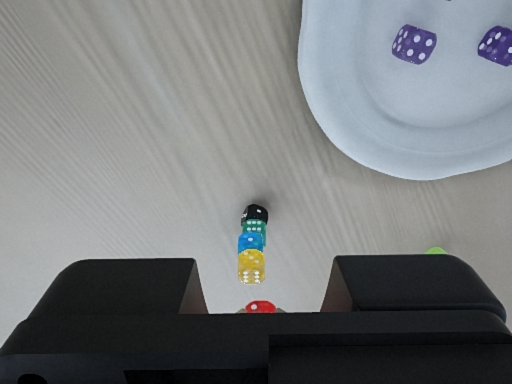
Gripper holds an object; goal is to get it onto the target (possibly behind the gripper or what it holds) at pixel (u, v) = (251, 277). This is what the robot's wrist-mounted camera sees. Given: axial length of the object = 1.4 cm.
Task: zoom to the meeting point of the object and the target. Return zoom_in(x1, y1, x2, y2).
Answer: zoom_in(210, 240, 310, 340)
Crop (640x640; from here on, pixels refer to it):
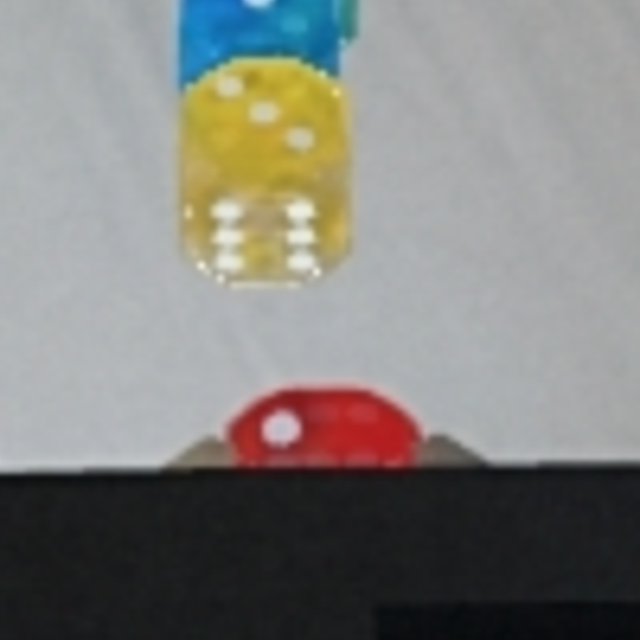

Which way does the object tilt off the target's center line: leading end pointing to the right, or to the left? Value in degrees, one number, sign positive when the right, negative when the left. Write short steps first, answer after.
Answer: Leading end at (322, 436)
10 mm back along its center line: (324, 562)
If it were straight, that would be at (323, 557)
The difference has a component of 1.2 px to the right
At about 14.33 px/mm, that's 1.2 / 14.33 = 0.1 mm
Its back end leans asin(0.1 / 10) = 1° that way, so its leading end points to the left
=> -1

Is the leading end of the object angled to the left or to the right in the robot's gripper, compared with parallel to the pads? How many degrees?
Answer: Unclear from this view: somewhere between 34° left and 13° right. I'd look again from closer, or from another side.

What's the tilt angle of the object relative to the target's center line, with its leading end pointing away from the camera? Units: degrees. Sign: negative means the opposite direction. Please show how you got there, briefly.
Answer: If it were straight, the object would be seen about 53° from end-on
It's seen about 56° from end-on
Its back end leans 56 - 53 = 3° further from the camera, so its leading end points nearer to the camera
=> -3
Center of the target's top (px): (264, 237)
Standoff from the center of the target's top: 19.2 mm
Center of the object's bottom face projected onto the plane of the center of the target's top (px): (319, 235)
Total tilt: 3°
